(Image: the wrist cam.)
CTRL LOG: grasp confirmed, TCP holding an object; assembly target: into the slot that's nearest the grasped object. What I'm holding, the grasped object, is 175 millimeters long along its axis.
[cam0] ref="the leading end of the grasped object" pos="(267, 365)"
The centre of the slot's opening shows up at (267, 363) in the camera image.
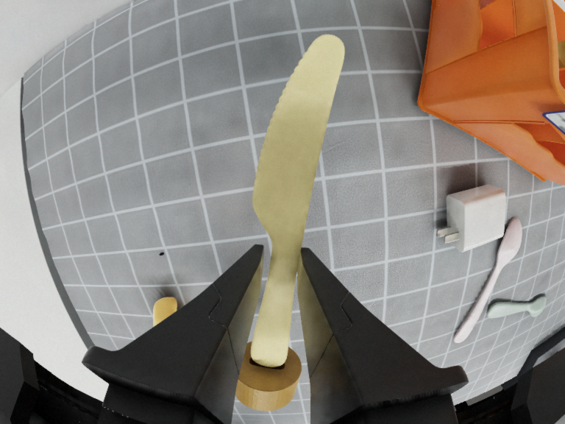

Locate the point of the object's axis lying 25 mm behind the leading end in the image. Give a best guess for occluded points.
(270, 343)
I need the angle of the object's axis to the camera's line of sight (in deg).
31°
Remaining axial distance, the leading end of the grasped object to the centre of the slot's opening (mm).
2.7 mm
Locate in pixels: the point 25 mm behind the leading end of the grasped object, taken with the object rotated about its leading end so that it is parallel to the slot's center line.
(270, 339)
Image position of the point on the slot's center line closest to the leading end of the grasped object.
(267, 360)
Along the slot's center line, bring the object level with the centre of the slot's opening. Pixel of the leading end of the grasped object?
(266, 367)
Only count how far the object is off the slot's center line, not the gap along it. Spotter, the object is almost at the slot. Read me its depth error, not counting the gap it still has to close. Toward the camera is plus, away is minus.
+4.0 mm
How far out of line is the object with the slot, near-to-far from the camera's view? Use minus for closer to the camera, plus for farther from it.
-4.0 mm
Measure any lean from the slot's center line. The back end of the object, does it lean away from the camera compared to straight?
No
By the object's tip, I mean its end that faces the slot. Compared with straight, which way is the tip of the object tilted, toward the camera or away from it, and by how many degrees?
Away from the camera, 8°
